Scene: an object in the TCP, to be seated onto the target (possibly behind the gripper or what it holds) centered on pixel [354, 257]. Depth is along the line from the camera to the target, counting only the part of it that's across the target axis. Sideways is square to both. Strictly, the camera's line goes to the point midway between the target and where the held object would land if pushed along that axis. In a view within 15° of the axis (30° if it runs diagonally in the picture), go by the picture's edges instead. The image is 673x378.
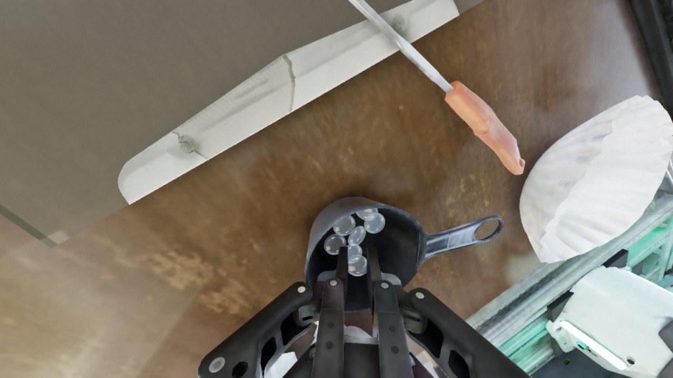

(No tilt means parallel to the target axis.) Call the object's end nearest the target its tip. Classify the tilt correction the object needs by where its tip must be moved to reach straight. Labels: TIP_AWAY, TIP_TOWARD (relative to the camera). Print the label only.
TIP_TOWARD

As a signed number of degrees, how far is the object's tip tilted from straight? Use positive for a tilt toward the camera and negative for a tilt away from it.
-11°

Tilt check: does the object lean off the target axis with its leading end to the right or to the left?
Right

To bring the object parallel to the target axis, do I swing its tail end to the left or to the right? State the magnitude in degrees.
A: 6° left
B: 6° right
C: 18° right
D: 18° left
C

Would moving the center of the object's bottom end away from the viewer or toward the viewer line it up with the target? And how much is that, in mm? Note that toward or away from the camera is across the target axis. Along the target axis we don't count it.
0.0 mm
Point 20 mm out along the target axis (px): (363,273)
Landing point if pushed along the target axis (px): (354,257)
